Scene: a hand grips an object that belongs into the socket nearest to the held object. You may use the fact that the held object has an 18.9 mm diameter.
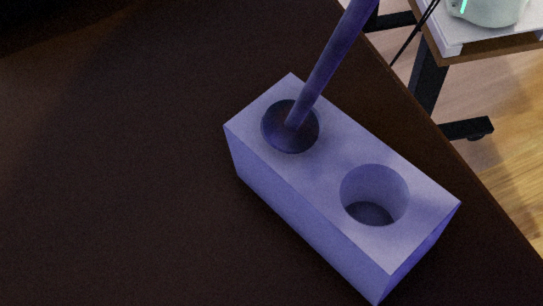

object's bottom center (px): (290, 127)
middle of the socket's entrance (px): (291, 125)
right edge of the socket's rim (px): (322, 122)
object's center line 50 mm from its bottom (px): (341, 41)
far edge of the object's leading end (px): (289, 101)
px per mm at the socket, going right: 2.9
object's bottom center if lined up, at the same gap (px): (290, 117)
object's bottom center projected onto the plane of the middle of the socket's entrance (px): (290, 134)
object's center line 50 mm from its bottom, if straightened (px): (280, 8)
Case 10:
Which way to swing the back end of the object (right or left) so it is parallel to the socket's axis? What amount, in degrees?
left, 15.2°
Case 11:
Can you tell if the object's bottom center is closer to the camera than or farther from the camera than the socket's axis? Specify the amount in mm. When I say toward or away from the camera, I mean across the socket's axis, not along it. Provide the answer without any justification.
closer, 3.8 mm
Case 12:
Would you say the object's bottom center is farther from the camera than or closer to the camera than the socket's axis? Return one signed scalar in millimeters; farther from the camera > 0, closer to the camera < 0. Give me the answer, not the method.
-3.8
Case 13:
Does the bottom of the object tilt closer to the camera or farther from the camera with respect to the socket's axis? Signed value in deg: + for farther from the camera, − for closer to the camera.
+11.3
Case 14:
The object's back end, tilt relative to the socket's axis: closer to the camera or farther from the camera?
closer
